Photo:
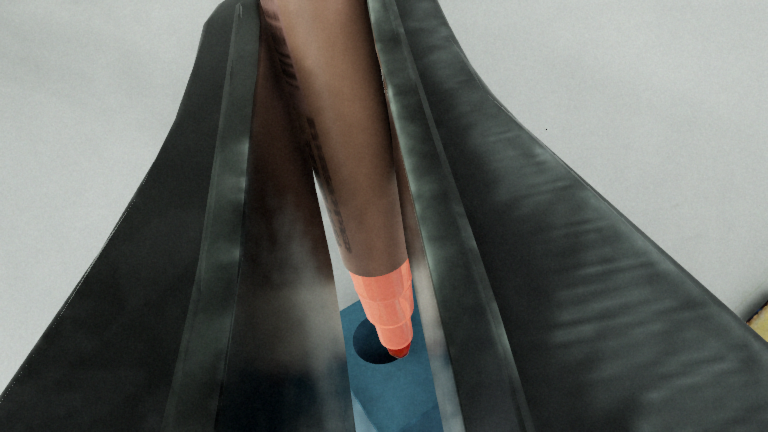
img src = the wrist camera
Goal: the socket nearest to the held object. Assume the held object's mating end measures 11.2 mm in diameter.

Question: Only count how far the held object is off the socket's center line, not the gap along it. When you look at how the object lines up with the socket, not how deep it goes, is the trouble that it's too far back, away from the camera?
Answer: No
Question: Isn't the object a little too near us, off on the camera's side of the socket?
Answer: Yes
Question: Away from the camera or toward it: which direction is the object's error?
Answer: Toward the camera.
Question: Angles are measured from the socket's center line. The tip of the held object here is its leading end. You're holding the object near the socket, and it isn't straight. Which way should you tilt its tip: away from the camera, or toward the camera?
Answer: away
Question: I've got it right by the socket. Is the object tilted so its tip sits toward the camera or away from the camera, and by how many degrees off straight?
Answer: Tip toward the camera, 5°
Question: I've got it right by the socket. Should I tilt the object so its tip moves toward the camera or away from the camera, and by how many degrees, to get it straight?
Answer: Tip away from the camera, 5°
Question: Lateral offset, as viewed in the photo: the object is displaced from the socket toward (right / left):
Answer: Right
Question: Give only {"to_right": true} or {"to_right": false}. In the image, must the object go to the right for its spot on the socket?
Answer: {"to_right": false}
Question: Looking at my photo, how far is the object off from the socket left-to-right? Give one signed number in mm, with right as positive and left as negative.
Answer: +2.7 mm
